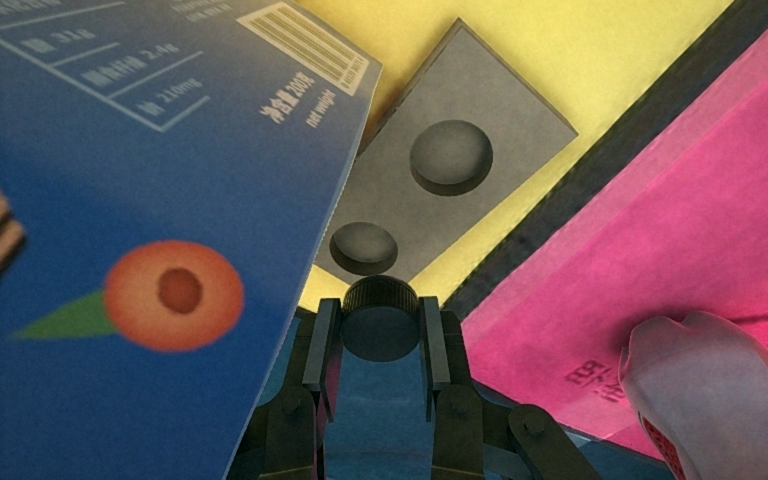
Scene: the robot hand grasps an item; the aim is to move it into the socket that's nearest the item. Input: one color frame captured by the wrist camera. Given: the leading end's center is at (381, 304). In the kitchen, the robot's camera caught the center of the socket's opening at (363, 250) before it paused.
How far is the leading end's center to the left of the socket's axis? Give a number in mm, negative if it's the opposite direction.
-11

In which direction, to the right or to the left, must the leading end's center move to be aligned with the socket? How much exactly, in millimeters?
11 mm left

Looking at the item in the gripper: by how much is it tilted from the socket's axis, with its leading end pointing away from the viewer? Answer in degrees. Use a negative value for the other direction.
6

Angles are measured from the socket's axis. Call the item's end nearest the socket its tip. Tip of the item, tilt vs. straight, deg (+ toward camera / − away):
-6°

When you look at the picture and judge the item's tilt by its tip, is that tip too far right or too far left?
The tip is too far left.

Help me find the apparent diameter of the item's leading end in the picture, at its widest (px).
76

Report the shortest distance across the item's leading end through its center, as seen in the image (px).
57

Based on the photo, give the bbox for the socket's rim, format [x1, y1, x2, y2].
[329, 221, 397, 276]

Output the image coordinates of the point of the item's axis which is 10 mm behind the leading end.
(380, 322)

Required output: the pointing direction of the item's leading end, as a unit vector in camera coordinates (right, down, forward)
[0.02, -0.53, 0.85]

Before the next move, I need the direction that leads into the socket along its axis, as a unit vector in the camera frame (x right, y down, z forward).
[0.09, -0.60, 0.79]

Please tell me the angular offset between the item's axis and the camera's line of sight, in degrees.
41

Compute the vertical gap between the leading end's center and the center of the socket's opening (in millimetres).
33

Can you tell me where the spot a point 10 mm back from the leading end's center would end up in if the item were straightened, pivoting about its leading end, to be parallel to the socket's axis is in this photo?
(378, 323)

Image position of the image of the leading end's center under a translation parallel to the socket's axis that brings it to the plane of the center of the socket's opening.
(387, 252)
